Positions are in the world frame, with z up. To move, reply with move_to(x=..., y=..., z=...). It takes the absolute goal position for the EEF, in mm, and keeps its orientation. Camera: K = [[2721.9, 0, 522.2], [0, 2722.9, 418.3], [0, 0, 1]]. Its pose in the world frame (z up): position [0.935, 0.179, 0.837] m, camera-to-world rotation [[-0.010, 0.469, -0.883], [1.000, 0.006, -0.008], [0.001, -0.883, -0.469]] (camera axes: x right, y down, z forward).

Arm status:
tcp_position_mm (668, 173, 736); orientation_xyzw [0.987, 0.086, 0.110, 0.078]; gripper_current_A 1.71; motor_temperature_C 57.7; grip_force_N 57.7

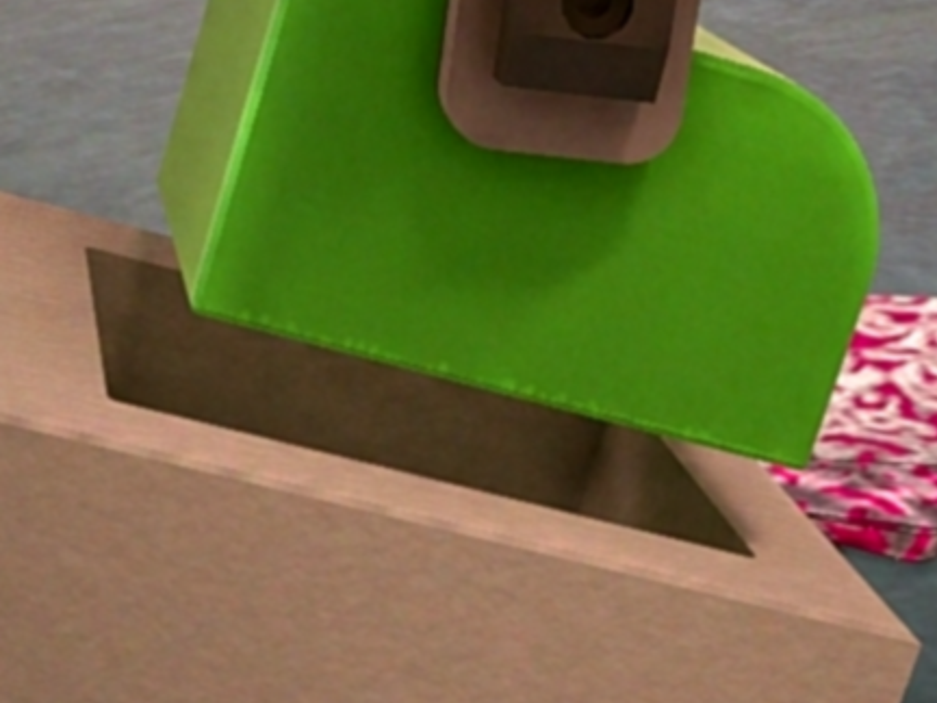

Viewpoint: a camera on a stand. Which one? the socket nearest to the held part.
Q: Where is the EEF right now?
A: (668, 173, 736)
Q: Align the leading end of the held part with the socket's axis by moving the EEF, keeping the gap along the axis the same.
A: move_to(x=668, y=169, z=737)
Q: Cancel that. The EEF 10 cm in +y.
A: move_to(x=668, y=273, z=736)
